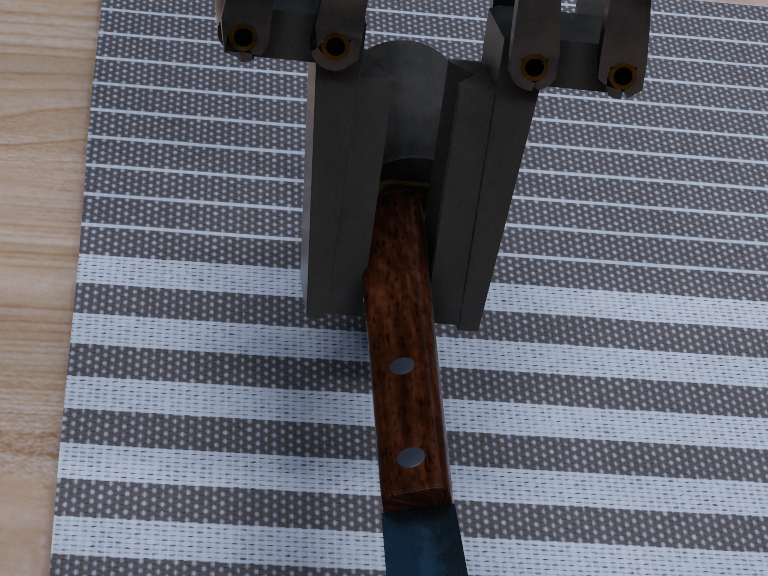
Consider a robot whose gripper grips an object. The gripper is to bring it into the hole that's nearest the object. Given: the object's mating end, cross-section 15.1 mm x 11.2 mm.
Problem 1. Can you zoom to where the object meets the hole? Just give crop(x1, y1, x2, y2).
crop(260, 90, 520, 350)
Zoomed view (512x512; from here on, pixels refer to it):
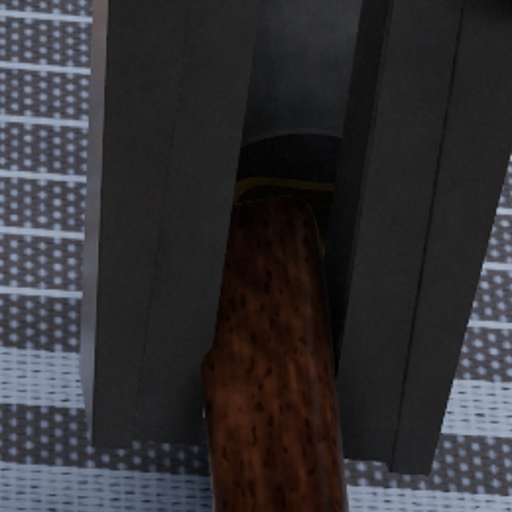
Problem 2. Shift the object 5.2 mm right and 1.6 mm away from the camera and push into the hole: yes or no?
No. Twist the object 19.5° clockwise, as seen from its back end. Then make that move, and slide it straight in.
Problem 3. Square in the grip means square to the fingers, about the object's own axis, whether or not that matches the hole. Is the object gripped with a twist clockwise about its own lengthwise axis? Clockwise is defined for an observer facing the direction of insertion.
no
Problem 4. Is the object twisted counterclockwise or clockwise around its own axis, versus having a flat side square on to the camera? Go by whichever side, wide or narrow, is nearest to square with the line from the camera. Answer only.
counterclockwise
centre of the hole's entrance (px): (299, 230)
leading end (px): (254, 224)
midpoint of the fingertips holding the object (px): (254, 398)
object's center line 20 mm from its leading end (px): (264, 330)
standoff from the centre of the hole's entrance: 0.0 mm
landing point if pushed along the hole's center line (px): (254, 223)
